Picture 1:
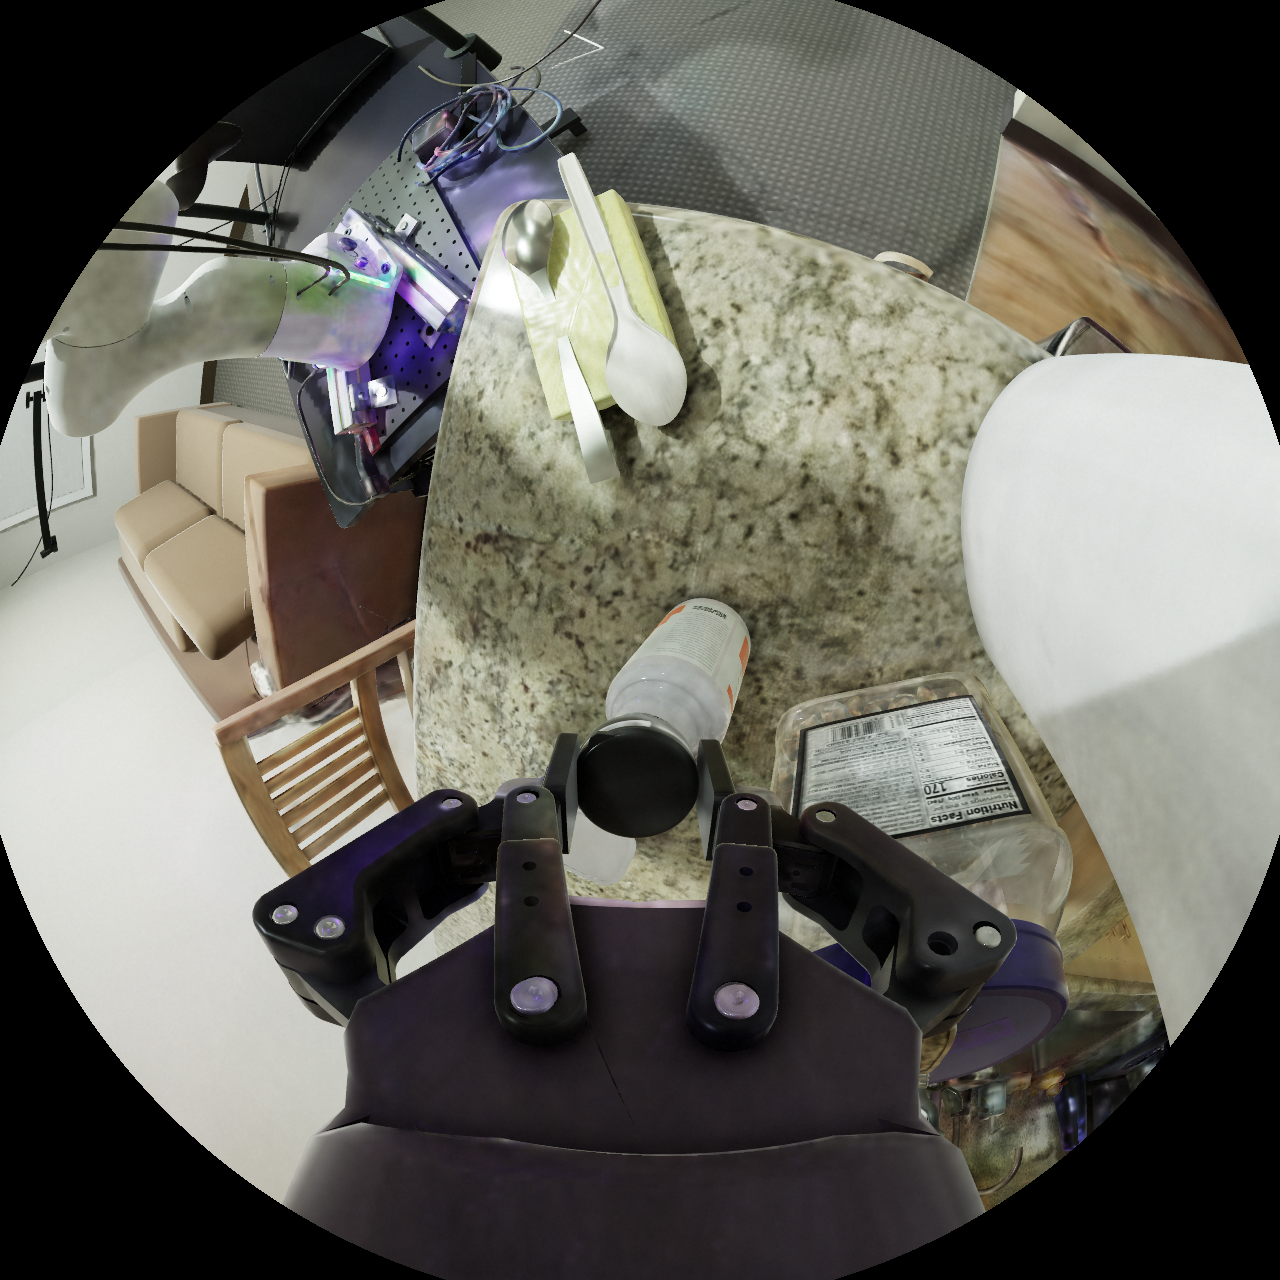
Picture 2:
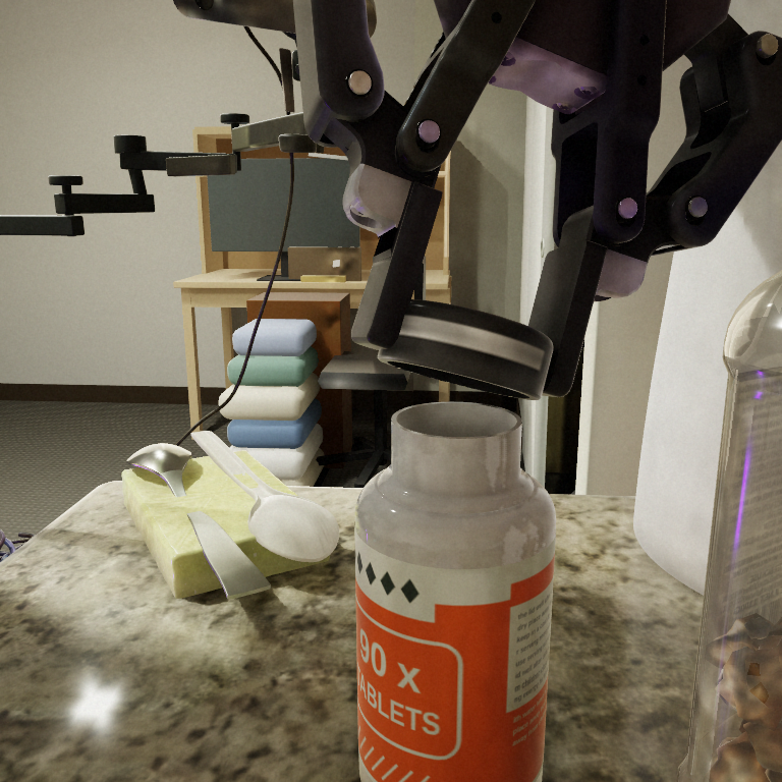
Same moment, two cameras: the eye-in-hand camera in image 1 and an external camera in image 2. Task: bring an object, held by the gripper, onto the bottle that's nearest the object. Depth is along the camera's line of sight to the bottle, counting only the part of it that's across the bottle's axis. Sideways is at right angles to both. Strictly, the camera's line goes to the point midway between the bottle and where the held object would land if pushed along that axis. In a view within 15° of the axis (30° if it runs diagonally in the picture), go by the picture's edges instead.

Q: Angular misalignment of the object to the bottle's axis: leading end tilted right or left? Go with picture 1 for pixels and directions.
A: Left
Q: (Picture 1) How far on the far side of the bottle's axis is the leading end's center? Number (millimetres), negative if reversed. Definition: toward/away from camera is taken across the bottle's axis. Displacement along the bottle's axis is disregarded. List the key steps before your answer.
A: Picture 1: leading end at (636, 768), bottle at (645, 750)
Picture 2: leading end at (457, 380), bottle at (456, 418)
Let g be the gap along the axis, d the offset away from picture 1's camera, and s the offset to the right in picture 1
s ≈ 0.2 mm
In picture 1 it looks 6.8 mm out along the axis: 0.65 g + 0.76 d = 6.8
In picture 2 it looks 9.2 mm out along the axis: 0.96 g - 0.28 d - 0.02 s = 9.2
Solving: g = 9.8 mm, d = 0.6 mm
Answer: 0.6
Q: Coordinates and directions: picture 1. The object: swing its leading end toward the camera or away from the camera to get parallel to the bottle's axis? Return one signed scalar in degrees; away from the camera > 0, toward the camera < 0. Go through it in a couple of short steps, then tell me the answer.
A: Leading end at (636, 768)
10 mm back along its center line: (635, 782)
If it were straight, that would be at (626, 786)
The difference has a component of 6.6 px toward the camera
At about 2.17 px/mm, that's 6.6 / 2.17 = 3.0 mm
Its tail end leans asin(3.0 / 10) = 17° that way, so its leading end points away from the camera
Answer: -17
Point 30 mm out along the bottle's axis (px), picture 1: (614, 805)
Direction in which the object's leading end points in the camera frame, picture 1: [0.02, -0.20, 0.98]
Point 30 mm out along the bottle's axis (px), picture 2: (458, 295)
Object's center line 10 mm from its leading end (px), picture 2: (468, 339)
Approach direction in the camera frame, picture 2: [0.00, 0.97, 0.25]
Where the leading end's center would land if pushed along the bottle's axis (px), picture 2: (456, 419)
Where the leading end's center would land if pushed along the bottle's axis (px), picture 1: (645, 751)
